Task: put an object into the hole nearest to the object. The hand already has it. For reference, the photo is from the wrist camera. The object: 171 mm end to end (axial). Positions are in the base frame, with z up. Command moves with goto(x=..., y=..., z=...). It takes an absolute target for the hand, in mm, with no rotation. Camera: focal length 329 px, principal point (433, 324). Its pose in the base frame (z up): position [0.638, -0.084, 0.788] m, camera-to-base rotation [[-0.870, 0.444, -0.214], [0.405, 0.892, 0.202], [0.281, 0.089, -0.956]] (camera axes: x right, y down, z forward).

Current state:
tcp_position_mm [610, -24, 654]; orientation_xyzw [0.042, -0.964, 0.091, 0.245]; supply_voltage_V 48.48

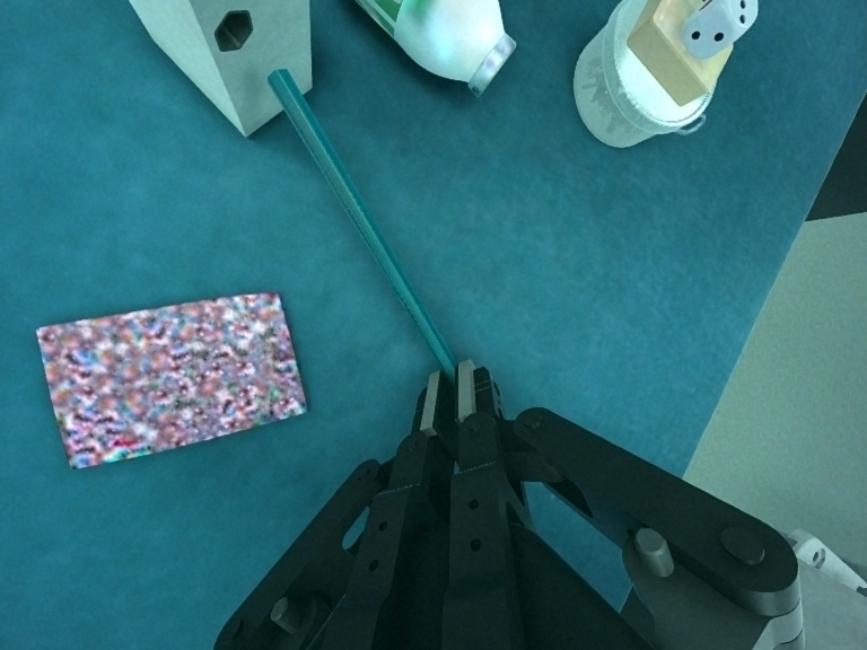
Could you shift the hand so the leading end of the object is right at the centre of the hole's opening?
goto(x=616, y=-32, z=661)
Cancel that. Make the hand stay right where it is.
goto(x=610, y=-24, z=654)
